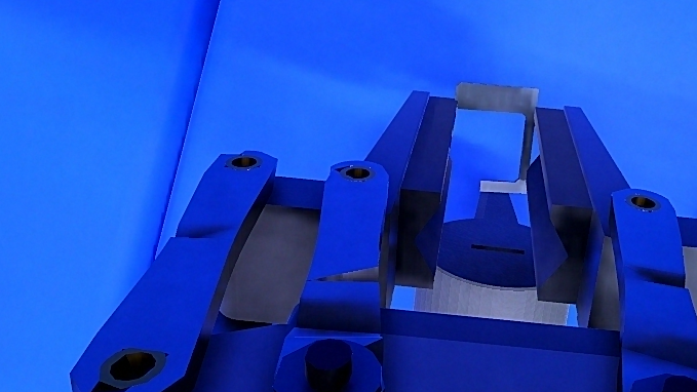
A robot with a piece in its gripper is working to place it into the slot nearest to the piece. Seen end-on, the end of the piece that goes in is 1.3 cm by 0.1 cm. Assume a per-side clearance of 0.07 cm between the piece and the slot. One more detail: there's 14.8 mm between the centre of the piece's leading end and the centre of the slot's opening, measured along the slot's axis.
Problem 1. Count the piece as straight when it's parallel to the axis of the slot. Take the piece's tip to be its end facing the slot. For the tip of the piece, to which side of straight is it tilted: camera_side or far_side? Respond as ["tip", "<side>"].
["tip", "camera_side"]
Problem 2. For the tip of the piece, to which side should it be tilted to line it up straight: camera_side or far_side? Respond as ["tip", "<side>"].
["tip", "far_side"]
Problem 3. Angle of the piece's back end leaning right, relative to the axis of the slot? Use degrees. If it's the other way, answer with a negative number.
-1
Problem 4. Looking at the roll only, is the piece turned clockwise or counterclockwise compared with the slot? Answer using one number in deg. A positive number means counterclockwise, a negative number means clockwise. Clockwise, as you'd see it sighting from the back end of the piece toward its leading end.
10
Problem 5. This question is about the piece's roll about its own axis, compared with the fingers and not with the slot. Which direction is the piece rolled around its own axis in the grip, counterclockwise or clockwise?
counterclockwise
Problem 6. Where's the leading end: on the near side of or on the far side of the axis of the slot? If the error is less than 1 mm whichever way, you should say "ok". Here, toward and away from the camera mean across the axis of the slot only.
far side
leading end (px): [502, 191]
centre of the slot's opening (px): [497, 249]
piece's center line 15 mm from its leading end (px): [508, 138]
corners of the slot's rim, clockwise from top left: [471, 244], [524, 250], [524, 254], [471, 248]
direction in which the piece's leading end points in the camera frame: [-0.10, 0.98, 0.17]
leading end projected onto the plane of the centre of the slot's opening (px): [496, 241]
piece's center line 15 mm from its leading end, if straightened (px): [510, 139]
